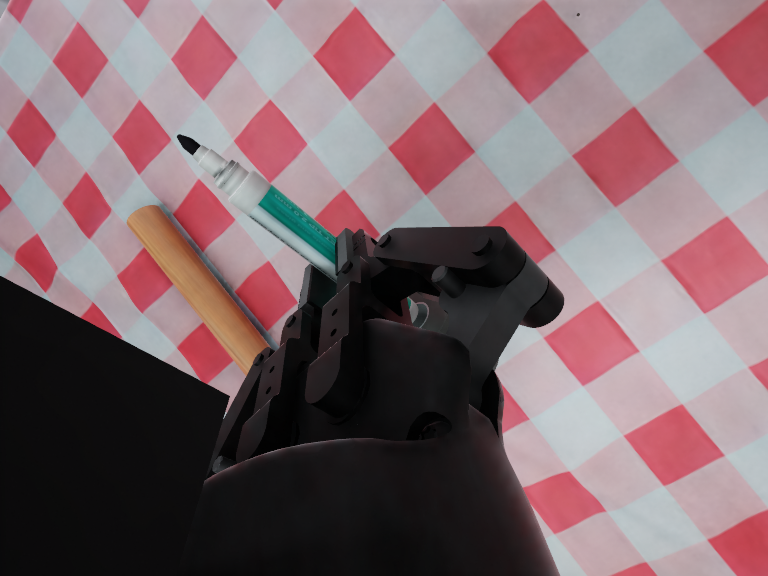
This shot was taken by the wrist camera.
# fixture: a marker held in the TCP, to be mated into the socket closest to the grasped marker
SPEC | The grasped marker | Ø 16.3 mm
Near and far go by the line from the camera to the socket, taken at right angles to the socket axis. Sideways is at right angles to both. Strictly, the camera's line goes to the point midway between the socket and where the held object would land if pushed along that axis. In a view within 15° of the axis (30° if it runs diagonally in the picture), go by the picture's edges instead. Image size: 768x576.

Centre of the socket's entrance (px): (413, 318)
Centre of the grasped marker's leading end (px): (408, 317)
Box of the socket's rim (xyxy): [400, 303, 427, 332]
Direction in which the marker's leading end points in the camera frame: [0.70, 0.56, 0.45]
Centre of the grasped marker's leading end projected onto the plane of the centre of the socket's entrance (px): (410, 319)
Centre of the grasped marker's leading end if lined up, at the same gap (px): (411, 316)
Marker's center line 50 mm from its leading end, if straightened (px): (337, 259)
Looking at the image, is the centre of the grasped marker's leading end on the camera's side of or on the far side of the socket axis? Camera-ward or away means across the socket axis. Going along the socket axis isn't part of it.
Far side
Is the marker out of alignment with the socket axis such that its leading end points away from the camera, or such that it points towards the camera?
Towards
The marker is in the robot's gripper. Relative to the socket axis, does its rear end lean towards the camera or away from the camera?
Away
